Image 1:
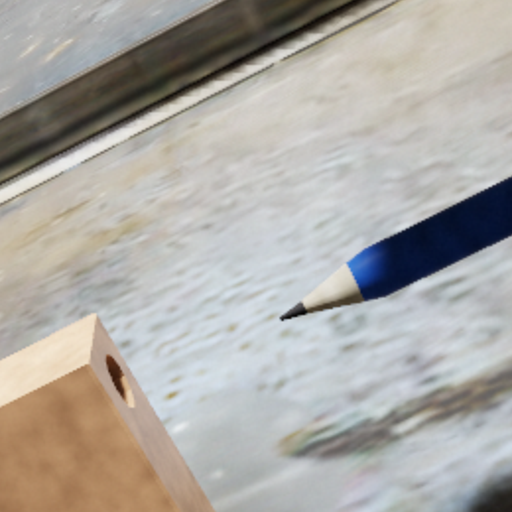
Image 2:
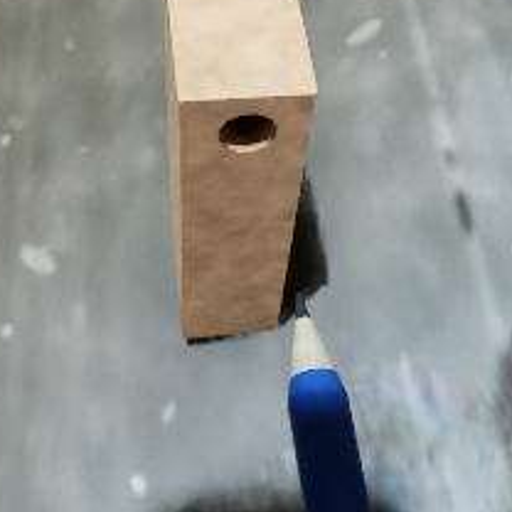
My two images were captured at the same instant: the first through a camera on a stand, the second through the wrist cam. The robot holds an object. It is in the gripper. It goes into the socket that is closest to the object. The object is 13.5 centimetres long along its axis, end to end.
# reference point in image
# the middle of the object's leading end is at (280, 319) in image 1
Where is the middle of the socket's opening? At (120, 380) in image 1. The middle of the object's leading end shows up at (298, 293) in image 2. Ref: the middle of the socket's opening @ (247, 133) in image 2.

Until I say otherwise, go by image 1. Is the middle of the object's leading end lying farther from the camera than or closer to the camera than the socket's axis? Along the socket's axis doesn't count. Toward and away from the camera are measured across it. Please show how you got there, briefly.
Image 1: leading end at (280, 319), socket at (120, 380)
Image 2: leading end at (298, 293), socket at (247, 133)
Let g be the gap along the axis, d the offset away from image 1's camera, and s the offset downward in image 1
s ≈ 2.2 mm
In image 1 it looks 24.6 mm out along the axis: 0.97 g + 0.23 d = 24.6
In image 2 it looks 3.4 mm across the axis (right is positive): 0.87 d - 0.49 s = 3.4
Solving: g = 24.1 mm, d = 5.1 mm
Answer: Farther
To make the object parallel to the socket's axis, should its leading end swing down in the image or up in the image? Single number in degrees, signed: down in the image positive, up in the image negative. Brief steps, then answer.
Leading end at (280, 319)
30 mm back along its center line: (470, 226)
If it were straight, that would be at (470, 225)
The difference has a component of 0.7 px down in the image
At about 7.08 px/mm, that's 0.7 / 7.08 = 0.1 mm
Its back end leans asin(0.1 / 30) = 0° that way
Answer: 0
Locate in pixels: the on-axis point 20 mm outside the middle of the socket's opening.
(244, 319)
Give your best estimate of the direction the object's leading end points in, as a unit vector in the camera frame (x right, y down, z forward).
[-0.89, 0.44, 0.12]
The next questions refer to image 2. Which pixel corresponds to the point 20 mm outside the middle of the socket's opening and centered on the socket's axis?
(266, 253)
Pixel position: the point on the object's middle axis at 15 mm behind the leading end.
(317, 401)
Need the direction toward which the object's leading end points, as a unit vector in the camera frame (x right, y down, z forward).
[-0.15, -0.82, 0.55]
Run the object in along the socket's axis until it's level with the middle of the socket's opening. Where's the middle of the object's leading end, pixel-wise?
(273, 148)
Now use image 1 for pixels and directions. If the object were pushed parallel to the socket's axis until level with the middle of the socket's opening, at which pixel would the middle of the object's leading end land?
(134, 391)
